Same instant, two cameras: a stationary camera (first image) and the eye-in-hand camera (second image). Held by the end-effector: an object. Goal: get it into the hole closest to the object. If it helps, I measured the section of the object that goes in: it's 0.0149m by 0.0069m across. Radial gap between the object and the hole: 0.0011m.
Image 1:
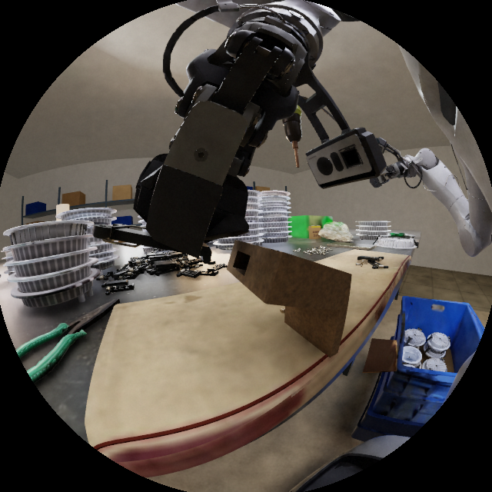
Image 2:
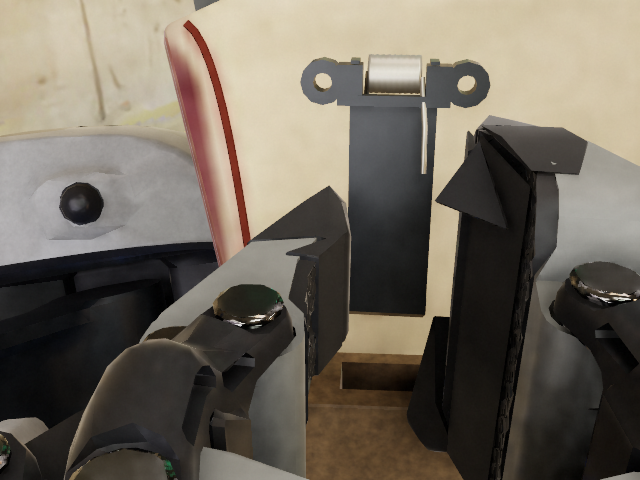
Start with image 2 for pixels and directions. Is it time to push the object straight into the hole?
Not yet. Tilt the object's back end 5° closer to the camera, pivoting on its leading end. Then guide it straight in.
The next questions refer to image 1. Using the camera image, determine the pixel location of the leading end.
(208, 253)
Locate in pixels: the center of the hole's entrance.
(240, 262)
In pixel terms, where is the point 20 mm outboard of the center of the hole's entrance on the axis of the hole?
(199, 251)
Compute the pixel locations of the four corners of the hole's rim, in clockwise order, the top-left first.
(237, 250), (250, 255), (244, 276), (232, 267)
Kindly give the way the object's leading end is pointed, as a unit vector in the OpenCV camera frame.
[0.91, 0.18, 0.37]
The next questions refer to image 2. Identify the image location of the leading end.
(385, 311)
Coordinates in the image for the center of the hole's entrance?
(382, 376)
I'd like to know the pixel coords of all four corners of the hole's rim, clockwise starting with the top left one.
(342, 361), (423, 364), (425, 392), (339, 388)
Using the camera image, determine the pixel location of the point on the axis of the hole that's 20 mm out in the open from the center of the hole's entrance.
(384, 291)
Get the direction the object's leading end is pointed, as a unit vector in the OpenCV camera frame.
[0.00, 0.93, 0.37]
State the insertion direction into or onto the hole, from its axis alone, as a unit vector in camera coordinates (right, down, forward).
[0.02, 0.89, 0.45]
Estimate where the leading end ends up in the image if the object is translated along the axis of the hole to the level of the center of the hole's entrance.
(383, 377)
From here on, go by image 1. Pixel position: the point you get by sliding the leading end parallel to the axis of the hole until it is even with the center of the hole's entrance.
(240, 261)
